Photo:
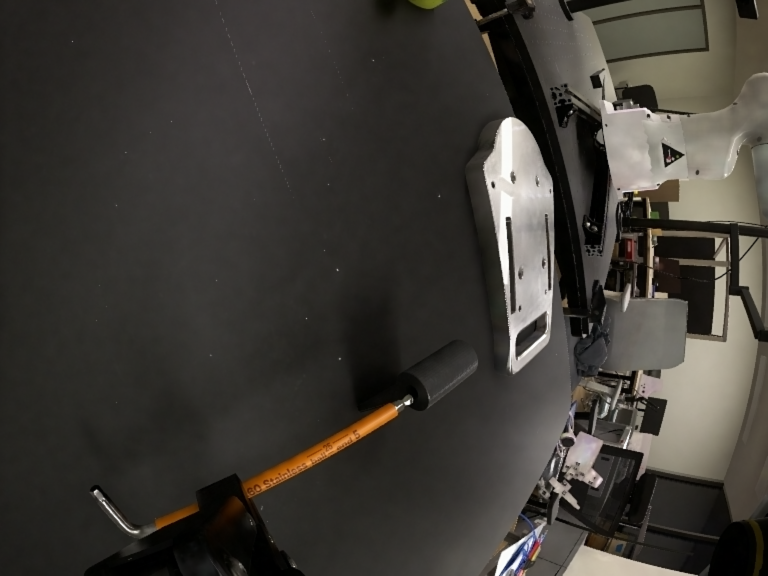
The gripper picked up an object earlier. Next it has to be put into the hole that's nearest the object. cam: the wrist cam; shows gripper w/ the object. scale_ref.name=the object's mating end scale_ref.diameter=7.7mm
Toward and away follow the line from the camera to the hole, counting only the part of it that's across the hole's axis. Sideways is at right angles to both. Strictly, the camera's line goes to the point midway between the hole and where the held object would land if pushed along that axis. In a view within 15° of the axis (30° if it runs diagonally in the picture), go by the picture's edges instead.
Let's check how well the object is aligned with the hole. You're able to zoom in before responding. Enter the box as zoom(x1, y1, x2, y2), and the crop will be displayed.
zoom(350, 360, 450, 460)
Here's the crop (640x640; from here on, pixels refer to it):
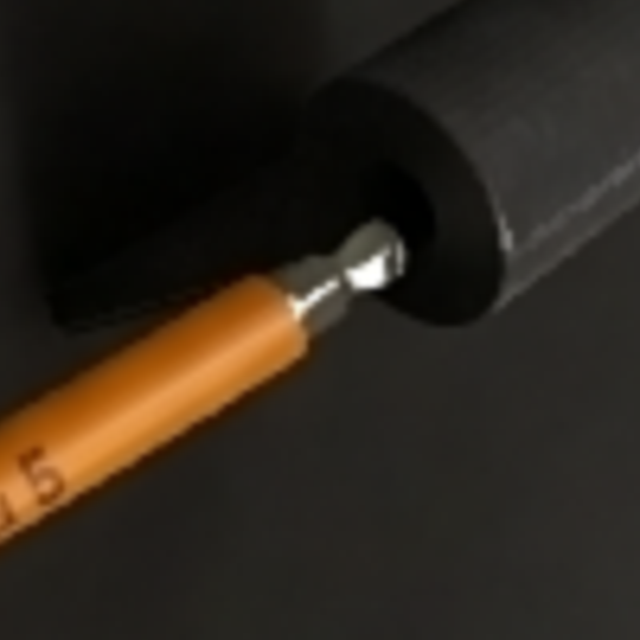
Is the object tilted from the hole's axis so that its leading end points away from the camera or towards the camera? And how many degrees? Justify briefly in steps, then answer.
If it were straight, the object would be seen about 56° from end-on
It's seen about 65° from end-on
Its back end leans 65 - 56 = 9° away from the camera, so its leading end points towards the camera
Final answer: Towards, 9°
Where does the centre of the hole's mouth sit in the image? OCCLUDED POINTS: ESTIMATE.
(396, 205)
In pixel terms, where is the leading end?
(391, 241)
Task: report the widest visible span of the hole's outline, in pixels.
105 px
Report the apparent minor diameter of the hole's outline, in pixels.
61 px
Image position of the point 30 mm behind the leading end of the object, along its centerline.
(86, 430)
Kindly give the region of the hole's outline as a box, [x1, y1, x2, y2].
[357, 158, 436, 252]
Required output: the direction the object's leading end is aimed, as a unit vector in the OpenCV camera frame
[0.80, -0.34, 0.50]
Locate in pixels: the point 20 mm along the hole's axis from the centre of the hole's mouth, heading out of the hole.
(218, 323)
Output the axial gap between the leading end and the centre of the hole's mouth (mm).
2.4 mm
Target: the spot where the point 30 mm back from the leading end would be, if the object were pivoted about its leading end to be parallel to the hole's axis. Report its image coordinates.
(111, 425)
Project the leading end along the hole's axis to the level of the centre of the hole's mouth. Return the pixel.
(411, 228)
